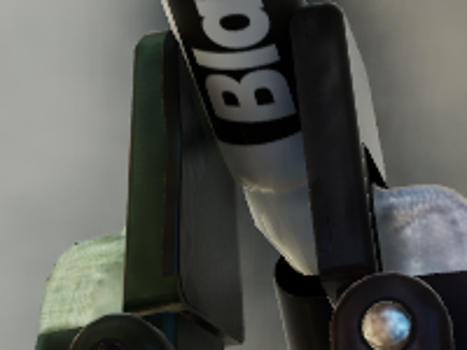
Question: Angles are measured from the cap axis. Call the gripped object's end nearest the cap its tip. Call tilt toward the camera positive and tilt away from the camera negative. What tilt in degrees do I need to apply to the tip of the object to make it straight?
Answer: +3°
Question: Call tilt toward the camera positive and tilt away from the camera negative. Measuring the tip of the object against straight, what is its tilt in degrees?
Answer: -3°
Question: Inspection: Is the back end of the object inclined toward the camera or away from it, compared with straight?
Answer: The back end is inclined 3° toward the camera.
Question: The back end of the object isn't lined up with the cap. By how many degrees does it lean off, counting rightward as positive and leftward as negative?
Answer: -2°
